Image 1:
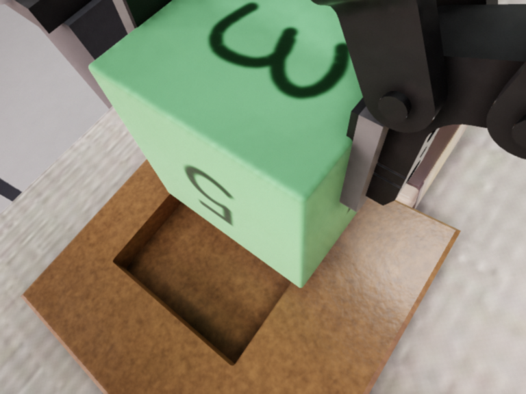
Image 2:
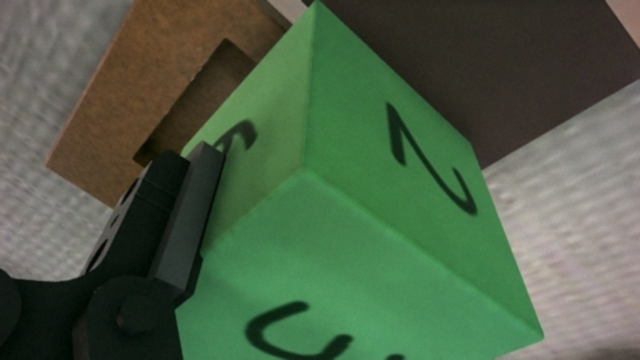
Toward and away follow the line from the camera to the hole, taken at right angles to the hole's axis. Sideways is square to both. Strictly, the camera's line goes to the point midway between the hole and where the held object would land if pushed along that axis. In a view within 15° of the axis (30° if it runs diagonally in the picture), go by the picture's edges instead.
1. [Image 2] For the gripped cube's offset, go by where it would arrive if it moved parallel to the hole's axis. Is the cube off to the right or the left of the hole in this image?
The right
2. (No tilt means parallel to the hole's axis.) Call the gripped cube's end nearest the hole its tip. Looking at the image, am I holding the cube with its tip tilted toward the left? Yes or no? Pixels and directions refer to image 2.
Yes
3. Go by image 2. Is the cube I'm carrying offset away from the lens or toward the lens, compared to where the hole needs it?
It's offset toward the lens.
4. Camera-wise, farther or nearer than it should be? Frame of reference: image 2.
Nearer
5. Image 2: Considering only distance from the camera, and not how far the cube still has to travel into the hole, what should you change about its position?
Move it farther from the camera
